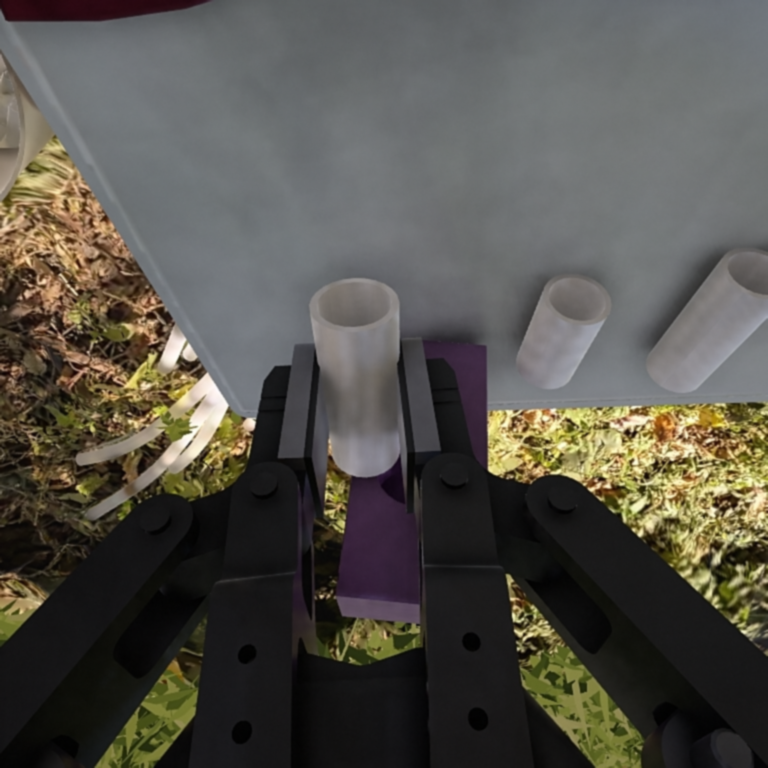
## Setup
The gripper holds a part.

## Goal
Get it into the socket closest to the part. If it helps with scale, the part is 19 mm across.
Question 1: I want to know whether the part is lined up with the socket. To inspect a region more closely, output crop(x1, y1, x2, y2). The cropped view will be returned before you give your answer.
crop(200, 290, 500, 590)
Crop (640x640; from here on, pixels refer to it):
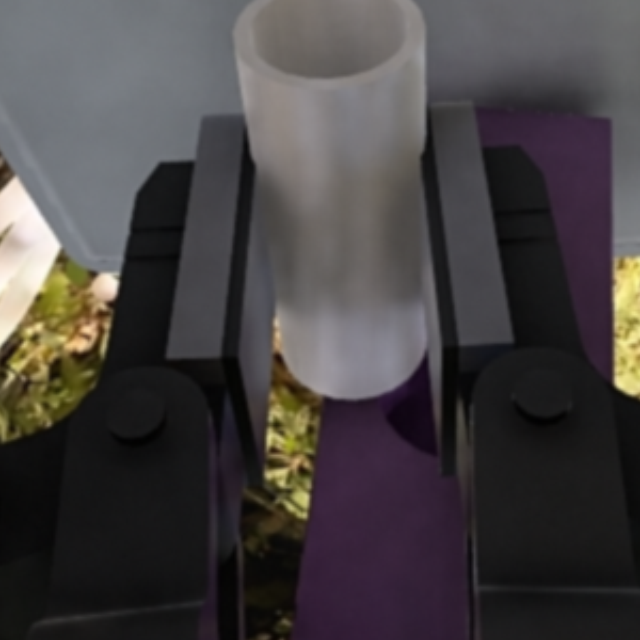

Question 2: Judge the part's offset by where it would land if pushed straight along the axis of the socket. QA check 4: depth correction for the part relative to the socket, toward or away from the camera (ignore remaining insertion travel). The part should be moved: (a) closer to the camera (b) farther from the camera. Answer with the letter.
a

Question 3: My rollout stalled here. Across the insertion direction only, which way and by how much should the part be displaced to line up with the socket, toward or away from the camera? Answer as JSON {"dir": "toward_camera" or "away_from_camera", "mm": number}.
{"dir": "toward_camera", "mm": 2.4}

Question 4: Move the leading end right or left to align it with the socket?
right

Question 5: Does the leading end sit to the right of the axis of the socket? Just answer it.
no

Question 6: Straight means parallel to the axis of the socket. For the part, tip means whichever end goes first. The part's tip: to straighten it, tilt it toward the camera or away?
Away, by 13°.

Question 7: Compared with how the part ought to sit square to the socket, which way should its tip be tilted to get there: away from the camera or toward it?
Away from the camera

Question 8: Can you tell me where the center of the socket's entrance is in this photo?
(457, 379)

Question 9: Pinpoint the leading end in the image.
(353, 339)

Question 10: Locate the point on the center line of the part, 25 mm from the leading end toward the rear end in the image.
(343, 205)

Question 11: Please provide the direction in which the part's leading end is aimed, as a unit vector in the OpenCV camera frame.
[0.03, 0.71, 0.71]

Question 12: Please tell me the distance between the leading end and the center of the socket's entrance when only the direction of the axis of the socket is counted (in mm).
5.3 mm

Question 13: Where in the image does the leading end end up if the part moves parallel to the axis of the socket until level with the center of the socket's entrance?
(354, 355)
